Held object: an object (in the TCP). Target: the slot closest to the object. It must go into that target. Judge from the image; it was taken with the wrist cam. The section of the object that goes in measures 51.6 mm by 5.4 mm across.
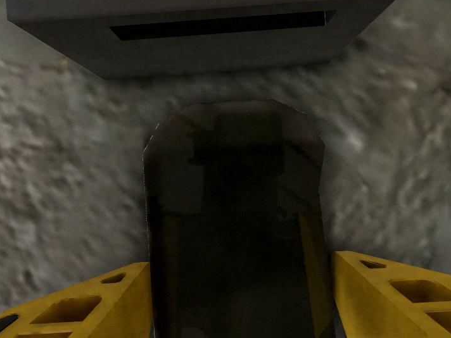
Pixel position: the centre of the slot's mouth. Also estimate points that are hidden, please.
(223, 26)
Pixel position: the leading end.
(229, 101)
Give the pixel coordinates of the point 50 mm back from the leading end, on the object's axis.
(241, 256)
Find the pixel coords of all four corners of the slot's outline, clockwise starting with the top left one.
(108, 26), (337, 9), (326, 25), (121, 40)
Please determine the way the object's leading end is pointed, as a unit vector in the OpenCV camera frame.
[-0.08, -1.00, -0.02]
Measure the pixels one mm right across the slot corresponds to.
4.0
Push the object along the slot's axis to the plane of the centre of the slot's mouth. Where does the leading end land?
(225, 54)
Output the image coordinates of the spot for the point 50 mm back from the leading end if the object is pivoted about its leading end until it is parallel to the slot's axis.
(241, 258)
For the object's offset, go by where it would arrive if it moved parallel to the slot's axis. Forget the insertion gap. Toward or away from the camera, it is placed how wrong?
Too far away from the camera
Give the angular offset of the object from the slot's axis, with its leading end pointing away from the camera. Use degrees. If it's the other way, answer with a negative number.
-2
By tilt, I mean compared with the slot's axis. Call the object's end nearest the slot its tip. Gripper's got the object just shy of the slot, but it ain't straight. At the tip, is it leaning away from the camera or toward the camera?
Toward
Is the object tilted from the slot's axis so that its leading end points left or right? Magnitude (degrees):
0°
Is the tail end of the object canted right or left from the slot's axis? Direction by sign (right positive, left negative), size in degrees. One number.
0
